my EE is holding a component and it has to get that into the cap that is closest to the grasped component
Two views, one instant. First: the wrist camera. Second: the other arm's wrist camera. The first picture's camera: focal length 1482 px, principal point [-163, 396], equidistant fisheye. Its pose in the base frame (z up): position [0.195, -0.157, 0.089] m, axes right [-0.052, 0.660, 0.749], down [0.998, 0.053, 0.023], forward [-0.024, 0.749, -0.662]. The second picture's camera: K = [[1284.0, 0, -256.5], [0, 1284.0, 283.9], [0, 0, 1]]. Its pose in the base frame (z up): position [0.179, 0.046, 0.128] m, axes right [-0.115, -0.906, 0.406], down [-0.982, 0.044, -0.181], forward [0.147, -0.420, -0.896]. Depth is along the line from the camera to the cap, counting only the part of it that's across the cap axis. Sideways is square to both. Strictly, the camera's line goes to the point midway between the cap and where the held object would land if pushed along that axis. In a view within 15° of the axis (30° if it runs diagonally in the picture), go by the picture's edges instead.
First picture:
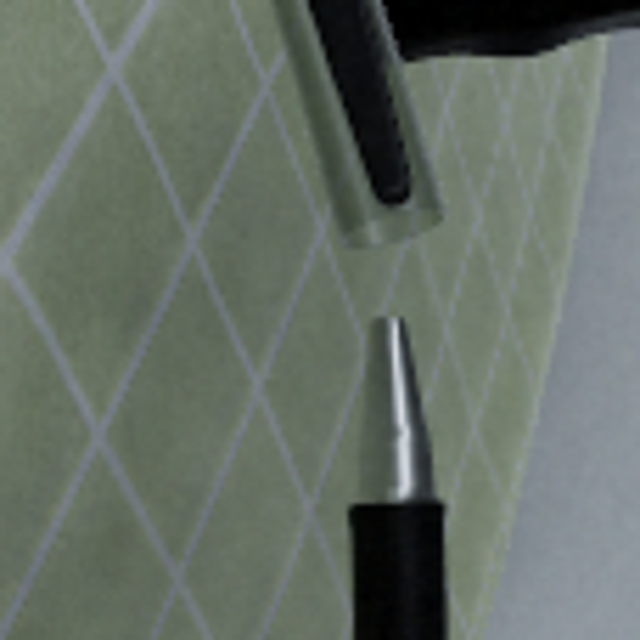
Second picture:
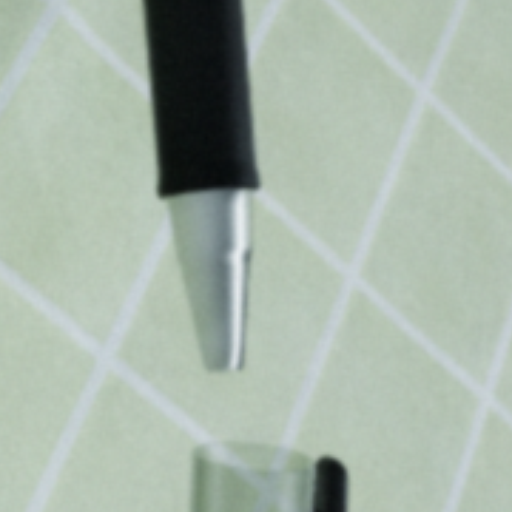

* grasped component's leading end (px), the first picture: [386, 319]
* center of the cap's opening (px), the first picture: [393, 229]
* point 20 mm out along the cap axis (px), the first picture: [453, 461]
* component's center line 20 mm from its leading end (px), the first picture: [398, 559]
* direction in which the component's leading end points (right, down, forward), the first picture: [-0.02, -0.99, 0.10]
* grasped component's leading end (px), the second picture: [223, 371]
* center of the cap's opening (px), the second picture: [252, 456]
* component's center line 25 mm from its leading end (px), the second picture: [199, 85]
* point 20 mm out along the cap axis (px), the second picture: [267, 221]
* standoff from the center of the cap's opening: 7 mm
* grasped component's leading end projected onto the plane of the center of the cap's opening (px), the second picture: [219, 448]
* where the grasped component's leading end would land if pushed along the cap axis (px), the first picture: [366, 242]

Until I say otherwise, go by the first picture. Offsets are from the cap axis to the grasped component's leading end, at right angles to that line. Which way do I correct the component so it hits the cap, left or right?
right

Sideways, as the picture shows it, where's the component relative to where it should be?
Too far left

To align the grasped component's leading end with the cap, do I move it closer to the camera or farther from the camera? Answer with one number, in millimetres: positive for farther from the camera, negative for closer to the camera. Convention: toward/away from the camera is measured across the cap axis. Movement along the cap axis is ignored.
-2

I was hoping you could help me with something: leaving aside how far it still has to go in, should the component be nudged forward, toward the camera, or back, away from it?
forward

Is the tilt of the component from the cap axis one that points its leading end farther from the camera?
no

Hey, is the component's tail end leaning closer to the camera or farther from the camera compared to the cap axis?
farther

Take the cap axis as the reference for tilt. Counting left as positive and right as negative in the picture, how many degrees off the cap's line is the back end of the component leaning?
11°

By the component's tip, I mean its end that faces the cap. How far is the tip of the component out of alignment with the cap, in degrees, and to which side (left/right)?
11 degrees, right

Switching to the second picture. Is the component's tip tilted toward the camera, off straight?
Yes.

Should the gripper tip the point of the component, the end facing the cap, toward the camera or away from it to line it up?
Away from it

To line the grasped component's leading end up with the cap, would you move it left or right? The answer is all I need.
right
